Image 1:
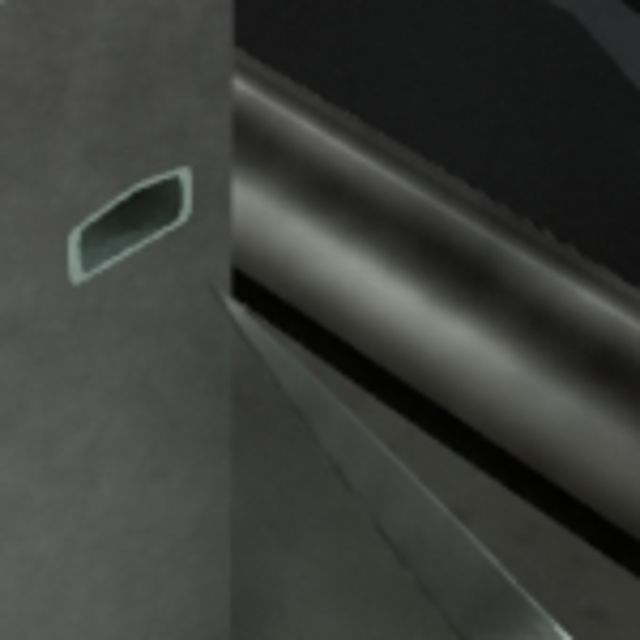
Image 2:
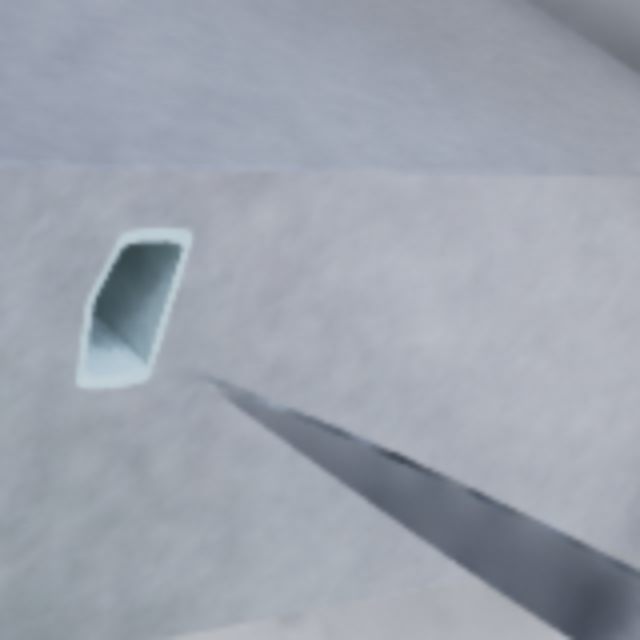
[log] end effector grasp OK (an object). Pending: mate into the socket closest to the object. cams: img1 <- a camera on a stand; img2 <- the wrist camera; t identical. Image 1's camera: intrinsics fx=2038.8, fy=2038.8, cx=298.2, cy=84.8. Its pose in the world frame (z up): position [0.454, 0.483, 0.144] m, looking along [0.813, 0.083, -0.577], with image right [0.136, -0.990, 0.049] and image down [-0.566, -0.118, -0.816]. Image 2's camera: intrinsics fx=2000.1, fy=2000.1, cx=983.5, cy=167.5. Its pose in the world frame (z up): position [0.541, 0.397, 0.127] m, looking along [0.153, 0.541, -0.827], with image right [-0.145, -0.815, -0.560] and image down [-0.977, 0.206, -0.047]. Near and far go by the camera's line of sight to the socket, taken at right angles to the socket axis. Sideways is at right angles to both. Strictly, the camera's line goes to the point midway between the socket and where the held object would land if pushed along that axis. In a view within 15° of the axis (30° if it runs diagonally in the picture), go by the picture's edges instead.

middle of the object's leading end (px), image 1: (205, 281)
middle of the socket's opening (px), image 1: (131, 220)
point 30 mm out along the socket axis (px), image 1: (462, 466)
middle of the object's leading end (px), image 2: (199, 374)
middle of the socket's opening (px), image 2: (128, 309)
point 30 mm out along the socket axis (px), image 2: (424, 587)
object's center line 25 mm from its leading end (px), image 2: (562, 577)
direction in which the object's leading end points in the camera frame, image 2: [-0.88, -0.42, 0.22]
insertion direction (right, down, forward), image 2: [-0.73, -0.44, 0.52]
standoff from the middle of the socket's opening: 7.6 mm
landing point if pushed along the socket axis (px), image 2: (132, 311)
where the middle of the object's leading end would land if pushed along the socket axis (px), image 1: (129, 224)
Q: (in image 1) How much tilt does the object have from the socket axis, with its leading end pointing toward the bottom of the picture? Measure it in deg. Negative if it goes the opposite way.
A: -11
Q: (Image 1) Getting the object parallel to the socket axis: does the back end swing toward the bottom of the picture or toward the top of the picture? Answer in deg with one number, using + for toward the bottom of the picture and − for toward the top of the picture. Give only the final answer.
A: -11
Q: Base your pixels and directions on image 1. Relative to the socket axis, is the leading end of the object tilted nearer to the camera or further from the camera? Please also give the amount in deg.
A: nearer, 16°
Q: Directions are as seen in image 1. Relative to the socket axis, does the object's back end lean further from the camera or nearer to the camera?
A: further
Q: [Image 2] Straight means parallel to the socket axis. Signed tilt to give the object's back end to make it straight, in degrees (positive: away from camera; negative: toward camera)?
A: -15°
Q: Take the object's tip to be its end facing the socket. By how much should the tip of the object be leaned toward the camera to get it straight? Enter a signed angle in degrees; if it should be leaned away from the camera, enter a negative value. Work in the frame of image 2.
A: -15°
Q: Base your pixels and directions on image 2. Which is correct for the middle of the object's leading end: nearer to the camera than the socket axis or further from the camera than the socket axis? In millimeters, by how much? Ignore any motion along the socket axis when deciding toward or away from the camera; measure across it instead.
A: further, 0.3 mm
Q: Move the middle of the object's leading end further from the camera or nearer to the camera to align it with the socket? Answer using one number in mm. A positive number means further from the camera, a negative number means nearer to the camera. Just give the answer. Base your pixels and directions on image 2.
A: -0.3
